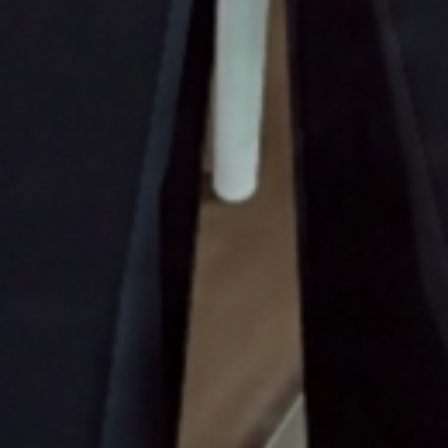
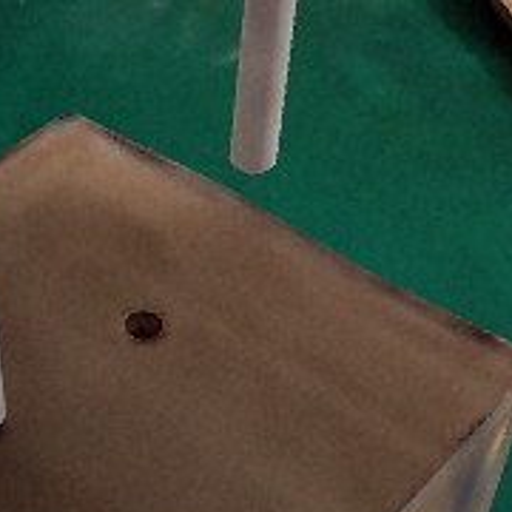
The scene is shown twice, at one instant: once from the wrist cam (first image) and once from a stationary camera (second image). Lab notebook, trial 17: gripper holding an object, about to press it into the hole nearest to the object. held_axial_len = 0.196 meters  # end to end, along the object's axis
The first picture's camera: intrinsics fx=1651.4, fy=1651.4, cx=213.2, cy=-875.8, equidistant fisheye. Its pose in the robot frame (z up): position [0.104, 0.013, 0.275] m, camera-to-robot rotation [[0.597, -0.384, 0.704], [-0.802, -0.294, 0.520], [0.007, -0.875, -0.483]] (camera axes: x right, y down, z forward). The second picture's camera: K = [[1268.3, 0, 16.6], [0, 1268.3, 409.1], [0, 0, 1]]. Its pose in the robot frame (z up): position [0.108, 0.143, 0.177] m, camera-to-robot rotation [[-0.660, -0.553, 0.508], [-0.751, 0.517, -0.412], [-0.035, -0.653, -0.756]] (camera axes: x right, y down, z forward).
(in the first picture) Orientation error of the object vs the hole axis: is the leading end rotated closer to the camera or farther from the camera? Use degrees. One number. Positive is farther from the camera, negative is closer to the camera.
-1
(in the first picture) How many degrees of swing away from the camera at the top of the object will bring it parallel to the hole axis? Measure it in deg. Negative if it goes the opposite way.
-1
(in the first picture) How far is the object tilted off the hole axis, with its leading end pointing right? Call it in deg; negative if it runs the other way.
0
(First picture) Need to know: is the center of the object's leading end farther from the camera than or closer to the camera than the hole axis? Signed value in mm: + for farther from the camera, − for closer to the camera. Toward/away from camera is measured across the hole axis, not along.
-9.8
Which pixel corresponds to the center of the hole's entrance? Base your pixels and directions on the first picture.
(207, 186)
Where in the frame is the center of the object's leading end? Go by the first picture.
(234, 185)
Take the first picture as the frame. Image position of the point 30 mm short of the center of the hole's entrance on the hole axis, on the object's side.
(208, 82)
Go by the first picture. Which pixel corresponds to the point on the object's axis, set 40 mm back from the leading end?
(242, 11)
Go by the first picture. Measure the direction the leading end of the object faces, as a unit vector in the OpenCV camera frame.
[-0.01, 0.88, 0.47]
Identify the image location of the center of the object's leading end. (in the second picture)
(252, 163)
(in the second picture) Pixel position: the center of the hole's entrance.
(143, 324)
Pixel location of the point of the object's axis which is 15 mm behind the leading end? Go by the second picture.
(266, 34)
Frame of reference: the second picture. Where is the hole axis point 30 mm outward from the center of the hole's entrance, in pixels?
(156, 108)
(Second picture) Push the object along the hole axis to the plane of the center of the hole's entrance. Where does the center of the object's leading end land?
(232, 317)
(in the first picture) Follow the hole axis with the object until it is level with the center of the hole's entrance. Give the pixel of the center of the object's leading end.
(231, 254)
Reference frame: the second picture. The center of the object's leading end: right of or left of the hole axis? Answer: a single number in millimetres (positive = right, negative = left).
+10.0
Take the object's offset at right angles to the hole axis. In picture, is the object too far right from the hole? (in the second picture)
Yes
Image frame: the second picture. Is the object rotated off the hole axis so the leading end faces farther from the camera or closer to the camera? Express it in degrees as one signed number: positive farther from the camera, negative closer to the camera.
0
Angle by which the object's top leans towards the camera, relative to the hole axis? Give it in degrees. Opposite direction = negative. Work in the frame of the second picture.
0
